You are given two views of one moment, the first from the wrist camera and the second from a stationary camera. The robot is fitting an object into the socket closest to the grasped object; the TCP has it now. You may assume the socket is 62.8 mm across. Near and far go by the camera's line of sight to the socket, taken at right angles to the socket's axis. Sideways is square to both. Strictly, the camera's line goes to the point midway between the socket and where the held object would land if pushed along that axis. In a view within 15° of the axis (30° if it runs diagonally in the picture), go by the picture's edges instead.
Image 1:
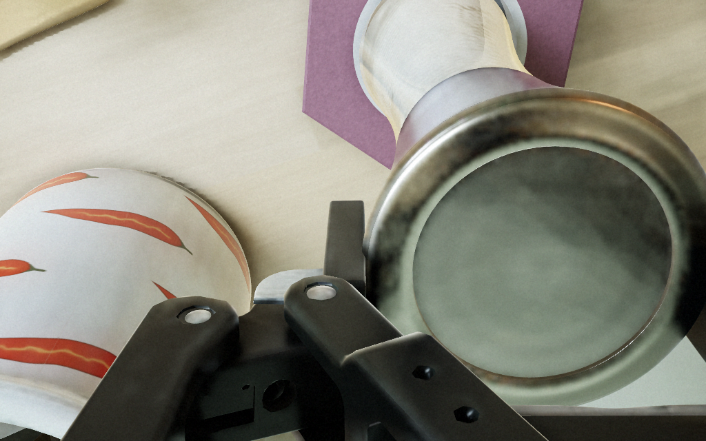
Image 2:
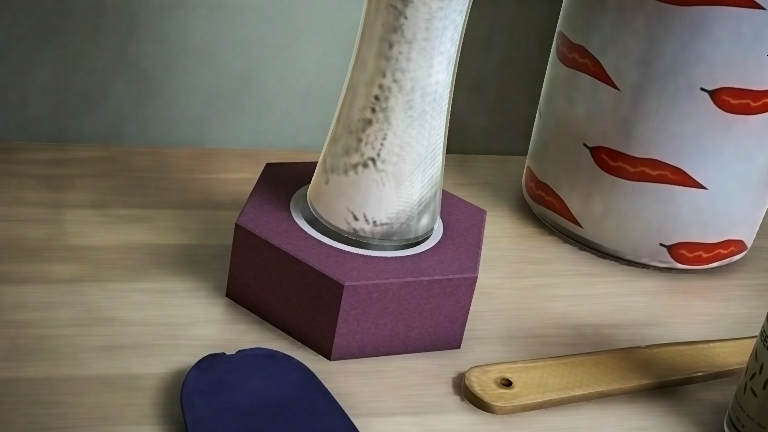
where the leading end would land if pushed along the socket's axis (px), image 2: (371, 214)
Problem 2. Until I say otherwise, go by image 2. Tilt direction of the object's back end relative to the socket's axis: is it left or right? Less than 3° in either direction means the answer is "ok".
ok
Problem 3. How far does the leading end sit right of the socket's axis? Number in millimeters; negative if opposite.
+2.2
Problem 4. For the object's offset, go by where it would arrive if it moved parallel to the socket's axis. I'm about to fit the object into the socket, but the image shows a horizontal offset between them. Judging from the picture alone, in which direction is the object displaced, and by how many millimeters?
Right, 2.2 mm.
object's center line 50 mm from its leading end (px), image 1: (450, 85)
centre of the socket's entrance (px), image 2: (367, 215)
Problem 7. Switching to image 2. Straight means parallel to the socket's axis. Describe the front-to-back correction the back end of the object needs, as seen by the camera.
Leaning away from the camera
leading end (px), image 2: (373, 207)
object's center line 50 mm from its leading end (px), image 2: (394, 111)
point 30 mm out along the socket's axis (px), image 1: (449, 70)
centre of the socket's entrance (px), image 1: (440, 50)
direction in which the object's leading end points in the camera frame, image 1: [0.00, -0.40, 0.92]
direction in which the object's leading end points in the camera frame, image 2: [-0.19, 0.83, 0.52]
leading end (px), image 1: (435, 55)
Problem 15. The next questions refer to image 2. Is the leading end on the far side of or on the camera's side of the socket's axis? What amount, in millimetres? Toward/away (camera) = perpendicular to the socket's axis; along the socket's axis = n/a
far side, 1.2 mm
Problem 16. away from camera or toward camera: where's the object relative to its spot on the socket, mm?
away from camera, 1.2 mm
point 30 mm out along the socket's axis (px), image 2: (378, 157)
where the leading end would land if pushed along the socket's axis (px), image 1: (434, 53)
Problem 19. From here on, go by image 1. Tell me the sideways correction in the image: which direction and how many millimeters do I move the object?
Right, 2.5 mm
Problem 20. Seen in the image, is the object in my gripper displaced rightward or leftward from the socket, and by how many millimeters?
Leftward, 2.5 mm
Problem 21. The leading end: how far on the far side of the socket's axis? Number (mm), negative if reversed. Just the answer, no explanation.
0.0
